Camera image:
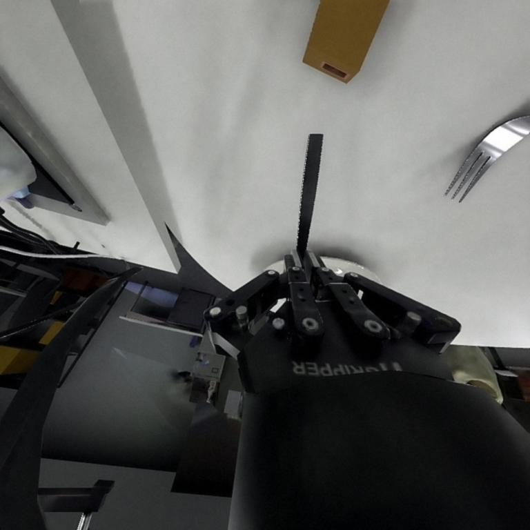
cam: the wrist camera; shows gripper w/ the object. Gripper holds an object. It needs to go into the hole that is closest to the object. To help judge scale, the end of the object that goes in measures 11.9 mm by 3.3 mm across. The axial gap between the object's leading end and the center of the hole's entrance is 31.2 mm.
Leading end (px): (316, 134)
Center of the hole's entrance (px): (334, 70)
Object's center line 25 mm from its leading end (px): (310, 174)
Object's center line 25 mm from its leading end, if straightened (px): (301, 172)
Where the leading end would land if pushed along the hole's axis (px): (339, 72)
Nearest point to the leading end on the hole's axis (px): (311, 132)
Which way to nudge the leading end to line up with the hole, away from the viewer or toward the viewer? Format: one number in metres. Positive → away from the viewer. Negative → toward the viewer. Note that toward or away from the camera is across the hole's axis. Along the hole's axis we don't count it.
0.0005
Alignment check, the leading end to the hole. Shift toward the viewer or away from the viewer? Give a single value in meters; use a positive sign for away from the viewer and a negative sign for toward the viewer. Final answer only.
0.0005
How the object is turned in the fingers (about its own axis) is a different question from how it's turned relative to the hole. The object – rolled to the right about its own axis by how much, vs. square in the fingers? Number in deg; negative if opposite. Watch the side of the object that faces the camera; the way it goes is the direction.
1
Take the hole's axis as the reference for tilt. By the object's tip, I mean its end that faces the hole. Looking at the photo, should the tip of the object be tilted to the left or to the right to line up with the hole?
To the right.
